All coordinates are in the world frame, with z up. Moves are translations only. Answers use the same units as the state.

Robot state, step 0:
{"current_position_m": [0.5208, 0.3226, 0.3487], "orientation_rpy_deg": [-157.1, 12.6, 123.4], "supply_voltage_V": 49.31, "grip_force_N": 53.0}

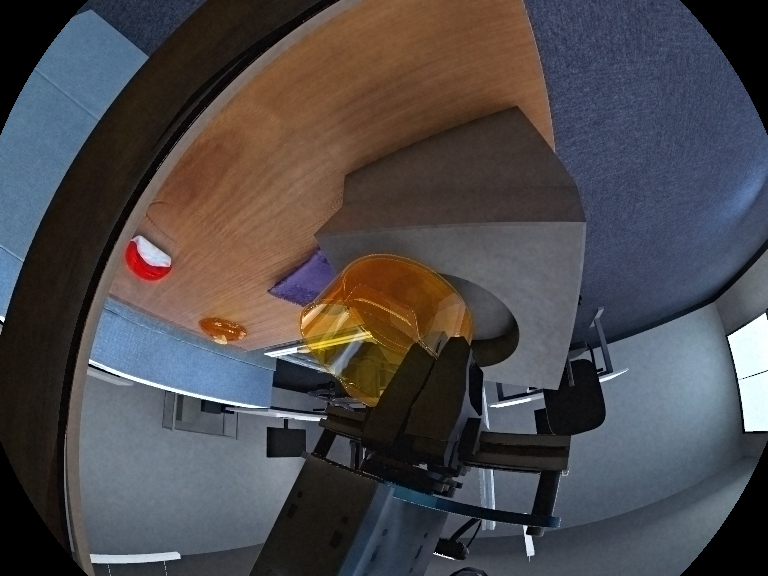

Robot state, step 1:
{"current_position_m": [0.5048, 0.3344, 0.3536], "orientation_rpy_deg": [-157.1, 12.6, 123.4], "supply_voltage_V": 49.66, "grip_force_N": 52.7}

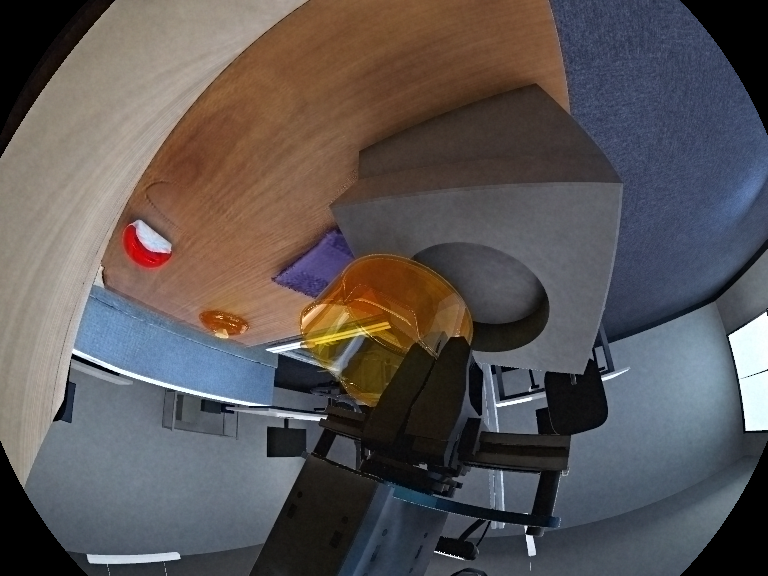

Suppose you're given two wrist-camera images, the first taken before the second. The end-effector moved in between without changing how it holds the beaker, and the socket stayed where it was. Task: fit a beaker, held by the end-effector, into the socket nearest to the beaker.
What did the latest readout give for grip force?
52.7 N
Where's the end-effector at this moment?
[0.5048, 0.3344, 0.3536]
